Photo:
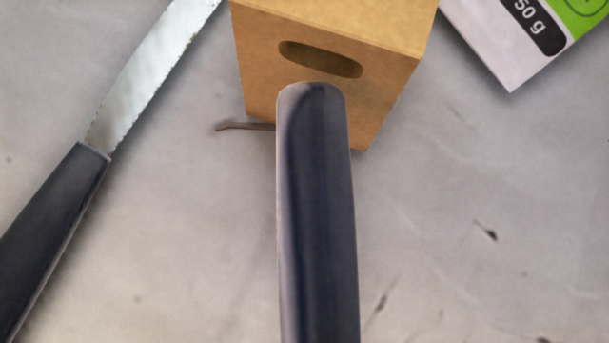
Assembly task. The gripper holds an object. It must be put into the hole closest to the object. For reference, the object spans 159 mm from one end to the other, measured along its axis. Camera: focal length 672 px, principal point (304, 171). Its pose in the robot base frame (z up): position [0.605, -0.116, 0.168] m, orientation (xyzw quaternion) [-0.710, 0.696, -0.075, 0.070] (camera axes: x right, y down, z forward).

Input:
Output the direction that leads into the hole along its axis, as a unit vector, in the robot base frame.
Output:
[0.96, -0.28, 0.00]

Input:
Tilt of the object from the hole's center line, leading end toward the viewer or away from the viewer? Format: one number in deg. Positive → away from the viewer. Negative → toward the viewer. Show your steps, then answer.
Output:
If it were straight, the object would be seen about 71° from end-on
It's seen about 80° from end-on
Its rear end leans 80 - 71 = 9° away from the viewer, so its leading end points toward the viewer
Final answer: -9
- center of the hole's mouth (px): (320, 60)
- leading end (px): (310, 82)
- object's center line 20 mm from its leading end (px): (314, 194)
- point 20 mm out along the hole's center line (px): (286, 164)
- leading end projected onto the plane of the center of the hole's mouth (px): (317, 59)
